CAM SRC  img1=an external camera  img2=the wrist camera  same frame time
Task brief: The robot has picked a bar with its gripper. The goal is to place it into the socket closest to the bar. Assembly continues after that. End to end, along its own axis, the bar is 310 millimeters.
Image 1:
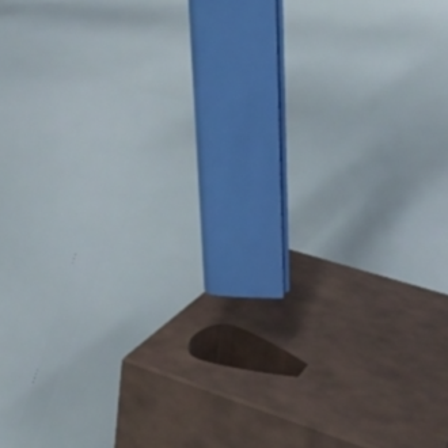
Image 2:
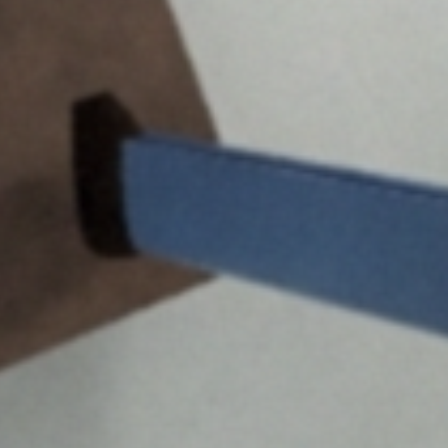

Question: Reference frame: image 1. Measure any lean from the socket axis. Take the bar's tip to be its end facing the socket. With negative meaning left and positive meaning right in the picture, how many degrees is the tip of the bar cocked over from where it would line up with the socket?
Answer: 9.0°
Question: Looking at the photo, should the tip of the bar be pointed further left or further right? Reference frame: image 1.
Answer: It should be pointed further left.
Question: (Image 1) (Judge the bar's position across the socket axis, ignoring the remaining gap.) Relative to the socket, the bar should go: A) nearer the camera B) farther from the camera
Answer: A
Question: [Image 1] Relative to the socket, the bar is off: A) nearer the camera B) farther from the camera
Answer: B
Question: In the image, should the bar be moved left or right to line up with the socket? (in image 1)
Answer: Right
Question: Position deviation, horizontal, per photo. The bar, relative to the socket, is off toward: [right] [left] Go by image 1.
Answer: Left
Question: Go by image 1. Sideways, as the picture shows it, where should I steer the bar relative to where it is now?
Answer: Further right
